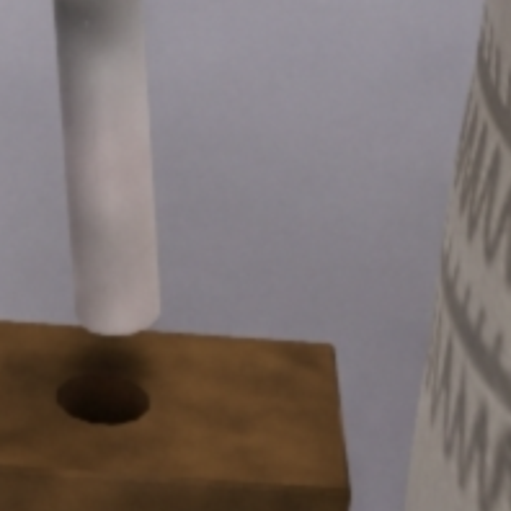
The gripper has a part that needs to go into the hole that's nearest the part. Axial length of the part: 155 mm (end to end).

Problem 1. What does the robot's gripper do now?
Swing the part's top 9° right and 2° closer to the camera, pivoting on its bottom. Shift the part 1 mm left and 8 mm closer to the camera. Then slide it straight in.
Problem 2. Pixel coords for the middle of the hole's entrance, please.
(103, 399)
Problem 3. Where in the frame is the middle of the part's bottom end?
(118, 321)
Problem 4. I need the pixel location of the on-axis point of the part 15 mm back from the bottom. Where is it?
(108, 174)
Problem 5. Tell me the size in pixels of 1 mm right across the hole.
11.1
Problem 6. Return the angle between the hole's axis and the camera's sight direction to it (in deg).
58
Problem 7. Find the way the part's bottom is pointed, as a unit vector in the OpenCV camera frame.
[0.06, 0.88, 0.47]
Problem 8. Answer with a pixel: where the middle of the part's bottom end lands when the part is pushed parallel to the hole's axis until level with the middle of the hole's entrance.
(114, 357)
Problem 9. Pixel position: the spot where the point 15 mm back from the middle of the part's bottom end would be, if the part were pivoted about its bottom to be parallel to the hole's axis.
(133, 177)
